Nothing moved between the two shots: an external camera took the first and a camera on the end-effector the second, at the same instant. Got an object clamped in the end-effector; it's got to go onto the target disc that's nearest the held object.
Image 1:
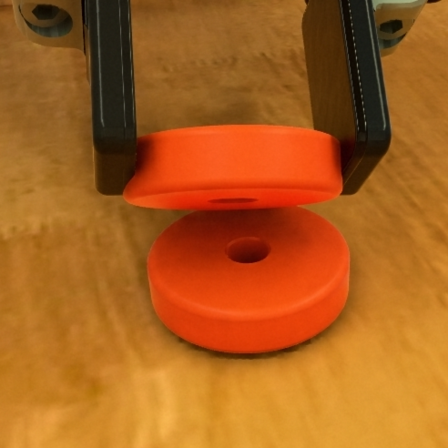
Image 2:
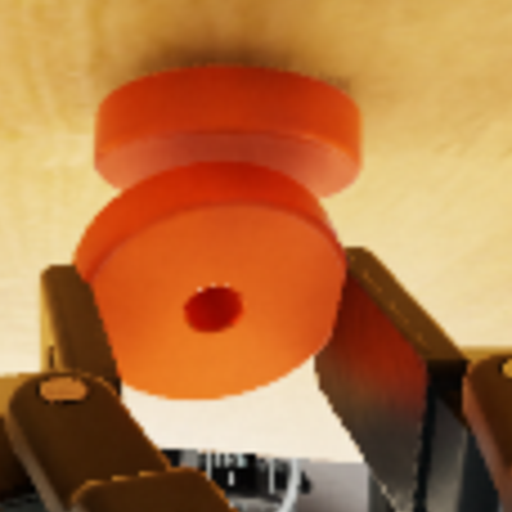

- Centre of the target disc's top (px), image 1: (247, 249)
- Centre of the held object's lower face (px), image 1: (233, 200)
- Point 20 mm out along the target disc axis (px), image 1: (242, 152)
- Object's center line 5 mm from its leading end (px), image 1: (232, 171)
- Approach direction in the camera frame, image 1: [0.04, 0.79, 0.61]
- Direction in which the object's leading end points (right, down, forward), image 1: [0.03, 1.00, 0.02]
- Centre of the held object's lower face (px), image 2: (200, 264)
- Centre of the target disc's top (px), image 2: (224, 176)
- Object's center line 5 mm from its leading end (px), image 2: (207, 287)
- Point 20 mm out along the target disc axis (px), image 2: (221, 314)
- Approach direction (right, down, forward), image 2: [0.08, -0.95, 0.29]
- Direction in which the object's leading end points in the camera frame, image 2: [-0.04, -0.60, 0.80]
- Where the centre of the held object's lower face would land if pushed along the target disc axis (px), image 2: (203, 180)
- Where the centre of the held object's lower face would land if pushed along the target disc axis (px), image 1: (236, 259)

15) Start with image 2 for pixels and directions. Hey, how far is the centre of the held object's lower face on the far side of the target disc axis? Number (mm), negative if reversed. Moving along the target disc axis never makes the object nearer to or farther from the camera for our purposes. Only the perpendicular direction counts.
2.2

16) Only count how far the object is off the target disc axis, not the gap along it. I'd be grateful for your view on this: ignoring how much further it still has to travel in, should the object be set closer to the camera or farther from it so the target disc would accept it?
closer

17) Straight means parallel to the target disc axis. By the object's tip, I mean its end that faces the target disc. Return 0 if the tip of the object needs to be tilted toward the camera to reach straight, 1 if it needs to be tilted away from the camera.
0

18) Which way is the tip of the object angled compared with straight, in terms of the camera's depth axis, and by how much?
Away from the camera, 35°

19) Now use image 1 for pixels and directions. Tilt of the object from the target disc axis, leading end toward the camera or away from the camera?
Toward

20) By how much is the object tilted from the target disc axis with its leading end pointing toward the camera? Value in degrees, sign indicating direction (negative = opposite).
37

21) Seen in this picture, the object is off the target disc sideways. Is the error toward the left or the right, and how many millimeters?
Toward the left, 2.2 mm

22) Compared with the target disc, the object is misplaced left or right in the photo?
Left
